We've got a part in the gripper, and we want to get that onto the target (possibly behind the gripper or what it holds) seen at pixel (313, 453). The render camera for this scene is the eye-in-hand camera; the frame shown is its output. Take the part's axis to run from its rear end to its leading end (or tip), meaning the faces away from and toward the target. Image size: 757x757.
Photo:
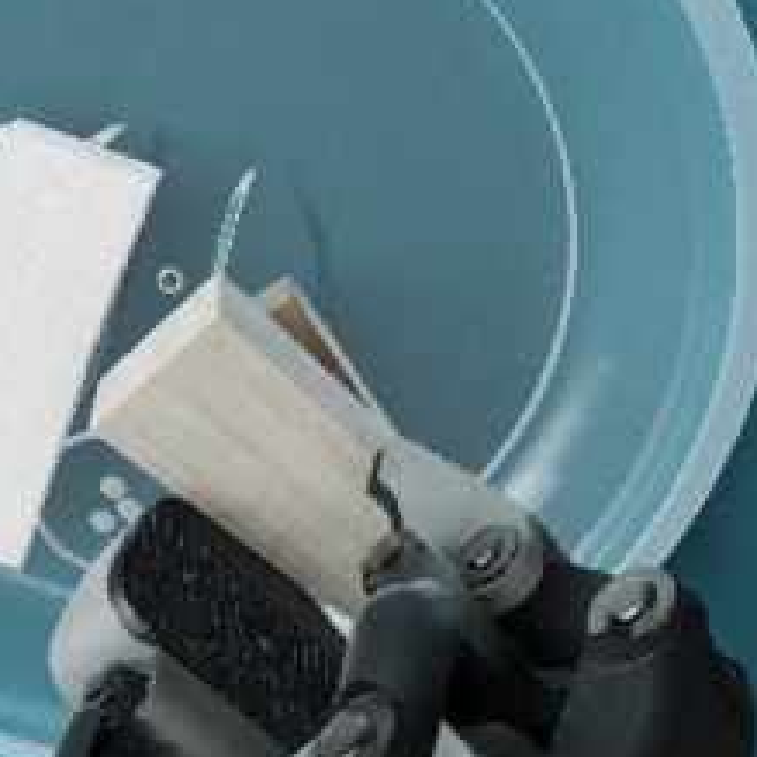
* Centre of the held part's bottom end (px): [331, 475]
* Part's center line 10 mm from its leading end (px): [337, 510]
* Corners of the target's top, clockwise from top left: [161, 377], [293, 292], [447, 521], [329, 585]
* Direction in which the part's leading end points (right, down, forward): [-0.04, -0.62, 0.78]
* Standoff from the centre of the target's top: 8.4 mm
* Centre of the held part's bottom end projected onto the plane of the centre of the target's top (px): [328, 454]

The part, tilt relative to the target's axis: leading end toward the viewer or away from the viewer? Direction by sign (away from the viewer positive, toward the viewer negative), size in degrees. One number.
-9

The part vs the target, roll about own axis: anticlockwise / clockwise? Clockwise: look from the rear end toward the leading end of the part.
Anticlockwise

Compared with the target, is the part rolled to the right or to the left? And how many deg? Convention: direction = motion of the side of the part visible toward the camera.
10° left
